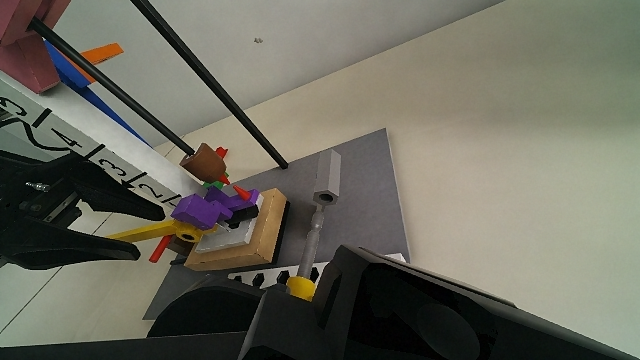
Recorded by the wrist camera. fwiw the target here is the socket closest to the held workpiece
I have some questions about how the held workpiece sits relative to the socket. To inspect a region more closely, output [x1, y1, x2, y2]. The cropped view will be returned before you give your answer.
[280, 150, 380, 250]
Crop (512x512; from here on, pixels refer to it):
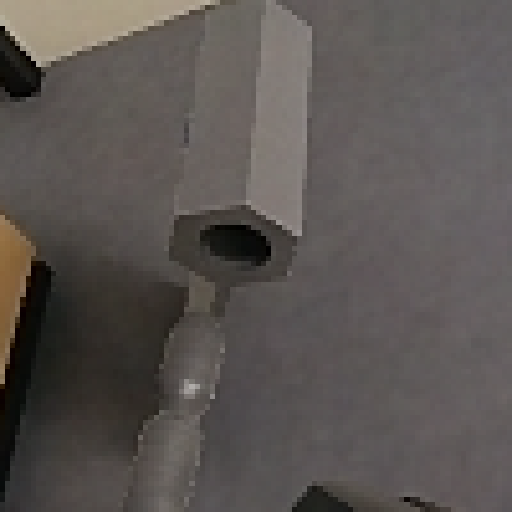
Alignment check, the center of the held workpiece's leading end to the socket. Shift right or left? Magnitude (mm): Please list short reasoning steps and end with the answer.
Leading end at (202, 319), socket at (232, 248)
Gap along the axis ≈ 9.7 mm
Pushed straight in, it lands at (209, 258)
Its miss has a component of 22.1 px left
Scale that way ≈ 7.61 px/mm
Offset = 22.1 / 7.61 = 2.9 mm
Answer: Right, 2.9 mm
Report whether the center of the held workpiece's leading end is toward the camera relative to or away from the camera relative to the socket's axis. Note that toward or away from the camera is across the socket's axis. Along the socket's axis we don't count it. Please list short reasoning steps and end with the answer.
Leading end at (202, 319), socket at (232, 248)
Gap along the axis ≈ 9.7 mm
Pushed straight in, it lands at (209, 258)
Its miss has a component of 12.5 px away from the camera
Scale that way ≈ 4.56 px/mm
Offset = 12.5 / 4.56 = 2.7 mm
Answer: Away
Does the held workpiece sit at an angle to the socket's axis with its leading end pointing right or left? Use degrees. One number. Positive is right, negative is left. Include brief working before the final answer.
Leading end at (202, 319)
20 mm back along its center line: (167, 457)
If it were straight, that would be at (185, 465)
The difference has a component of 18.6 px left
At about 8.74 px/mm, that's 18.6 / 8.74 = 2.1 mm
Its rear end leans asin(2.1 / 20) = 6° that way, so its leading end points right
Answer: 6
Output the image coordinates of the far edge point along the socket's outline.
(230, 271)
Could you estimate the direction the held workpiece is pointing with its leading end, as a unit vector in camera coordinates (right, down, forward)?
[0.20, -0.68, 0.70]
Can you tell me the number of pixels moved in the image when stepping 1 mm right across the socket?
7.7
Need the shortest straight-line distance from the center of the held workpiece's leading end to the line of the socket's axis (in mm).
4.0 mm
